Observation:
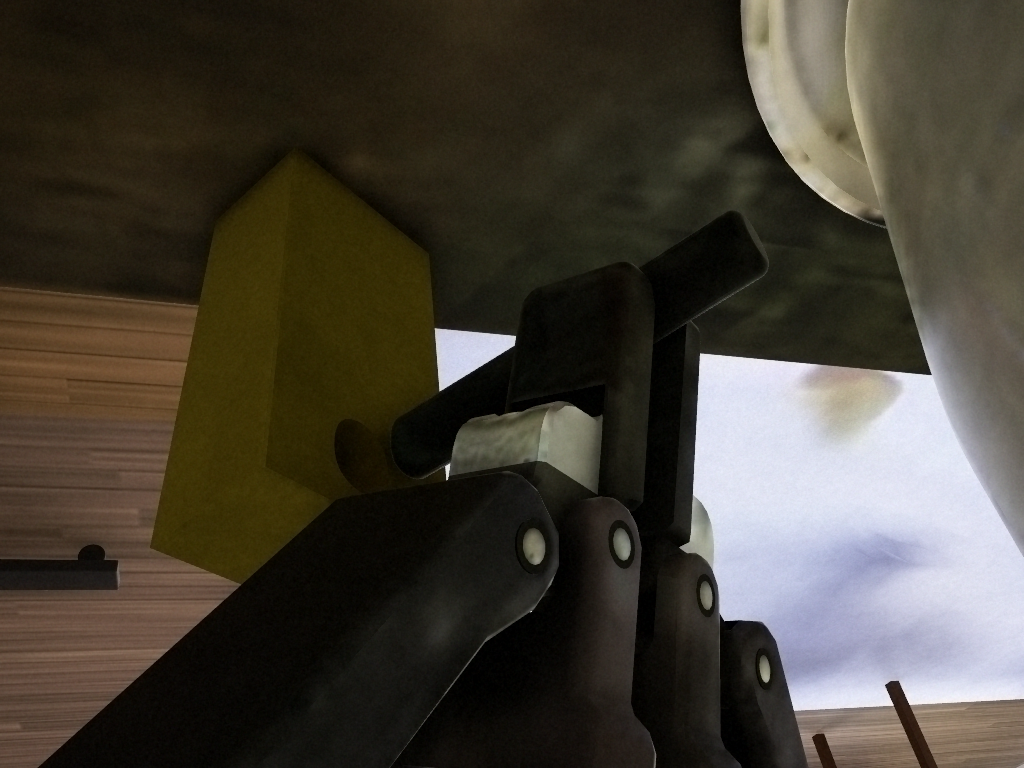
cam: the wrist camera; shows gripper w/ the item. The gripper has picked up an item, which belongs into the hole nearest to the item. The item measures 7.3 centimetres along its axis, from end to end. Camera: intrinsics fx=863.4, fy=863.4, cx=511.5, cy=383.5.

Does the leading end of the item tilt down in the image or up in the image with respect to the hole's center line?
up
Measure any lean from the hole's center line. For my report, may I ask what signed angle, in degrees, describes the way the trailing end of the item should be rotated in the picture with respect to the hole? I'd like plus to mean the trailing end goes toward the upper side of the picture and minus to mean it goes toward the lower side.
+2°
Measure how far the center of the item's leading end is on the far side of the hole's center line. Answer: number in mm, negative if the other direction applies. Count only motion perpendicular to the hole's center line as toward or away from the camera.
6.5
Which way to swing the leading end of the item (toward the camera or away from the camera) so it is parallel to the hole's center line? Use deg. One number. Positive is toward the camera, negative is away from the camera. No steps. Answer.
2
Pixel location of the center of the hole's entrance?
(362, 457)
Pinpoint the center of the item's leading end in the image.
(404, 451)
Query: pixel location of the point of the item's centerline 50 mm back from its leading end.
(629, 314)
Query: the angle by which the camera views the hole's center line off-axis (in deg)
55°
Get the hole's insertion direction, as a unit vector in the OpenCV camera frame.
[-0.76, 0.50, 0.41]
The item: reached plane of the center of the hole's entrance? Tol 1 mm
no
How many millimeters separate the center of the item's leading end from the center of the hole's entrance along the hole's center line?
3.9 mm
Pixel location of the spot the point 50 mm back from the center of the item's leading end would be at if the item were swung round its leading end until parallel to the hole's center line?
(626, 304)
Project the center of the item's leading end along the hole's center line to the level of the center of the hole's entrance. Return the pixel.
(389, 461)
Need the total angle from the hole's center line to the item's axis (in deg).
3°
